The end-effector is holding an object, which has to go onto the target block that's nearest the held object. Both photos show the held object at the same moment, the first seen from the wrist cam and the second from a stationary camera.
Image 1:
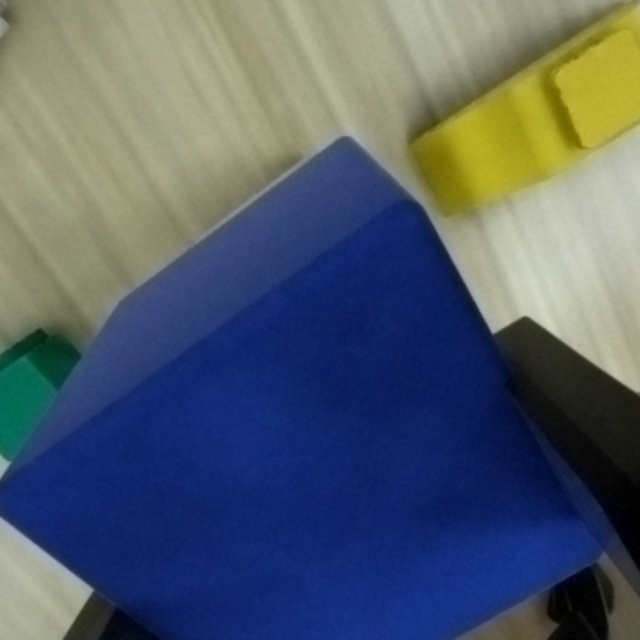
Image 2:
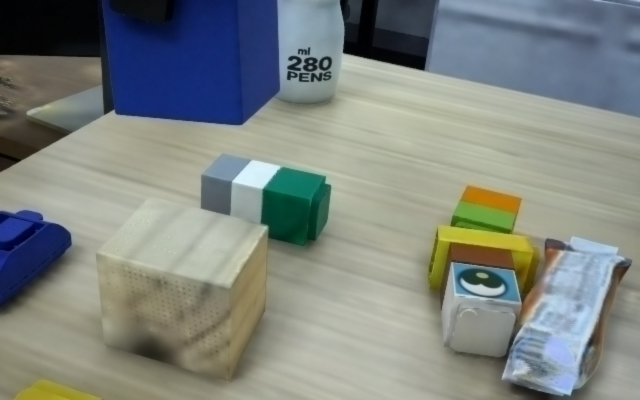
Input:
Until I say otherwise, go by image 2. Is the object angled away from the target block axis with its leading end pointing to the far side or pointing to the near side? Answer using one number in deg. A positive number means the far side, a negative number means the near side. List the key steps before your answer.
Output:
If it were straight, the object would be seen about 68° from end-on
It's seen about 74° from end-on
Its tail end leans 74 - 68 = 6° to the far side, so its leading end points to the near side
So: -6
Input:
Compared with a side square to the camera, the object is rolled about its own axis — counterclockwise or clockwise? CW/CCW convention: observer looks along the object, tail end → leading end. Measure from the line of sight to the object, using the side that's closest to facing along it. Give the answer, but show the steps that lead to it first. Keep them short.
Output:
Across its leading end, its midline runs from [141, 99] to [265, 109]
Square to the camera, that would run from [132, 107] to [269, 101]
So it's rolled about 26° clockwise
So: Clockwise
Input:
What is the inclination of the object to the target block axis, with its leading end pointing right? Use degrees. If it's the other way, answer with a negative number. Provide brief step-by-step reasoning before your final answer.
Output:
Leading end at [201, 104]
30 mm back along its center line: [196, 28]
If it were straight, that would be at [203, 30]
The difference has a component of 6.3 px left
At about 2.66 px/mm, that's 6.3 / 2.66 = 2.4 mm
Its tail end leans asin(2.4 / 30) = 5° that way, so its leading end points right
So: +5
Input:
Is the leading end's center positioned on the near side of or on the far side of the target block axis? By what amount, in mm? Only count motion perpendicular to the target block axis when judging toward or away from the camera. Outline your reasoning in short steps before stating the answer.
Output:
Image 2: leading end at [201, 104], target block at [186, 237]
Image 1: leading end at [309, 332], target block at [308, 292]
Let g be the gap along the axis, d the offset away from image 2's camera, and s the offset to the right in image 2
s ≈ 5.7 mm
In image 2 it looks 53.1 mm out along the axis: 0.84 g + 0.54 d - 0.01 s = 53.1
In image 1 it looks -1.5 mm across the axis (right is positive): -0.7 d - 0.72 s = -1.5
Solving: g = 65.7 mm, d = -3.7 mm
So: 3.7 mm to the near side
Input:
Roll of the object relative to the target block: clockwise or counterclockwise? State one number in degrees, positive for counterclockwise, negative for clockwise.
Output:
0
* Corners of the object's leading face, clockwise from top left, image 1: [106, 292], [348, 131], [483, 367], [280, 485]
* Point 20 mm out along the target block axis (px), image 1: [311, 307]
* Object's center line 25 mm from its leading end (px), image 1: [319, 400]
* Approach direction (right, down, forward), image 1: [-0.12, -0.30, 0.95]
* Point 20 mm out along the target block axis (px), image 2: [186, 198]
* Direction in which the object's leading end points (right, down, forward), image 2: [0.00, 0.92, 0.40]
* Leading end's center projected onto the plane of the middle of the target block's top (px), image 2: [199, 242]
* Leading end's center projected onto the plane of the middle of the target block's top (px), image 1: [298, 272]
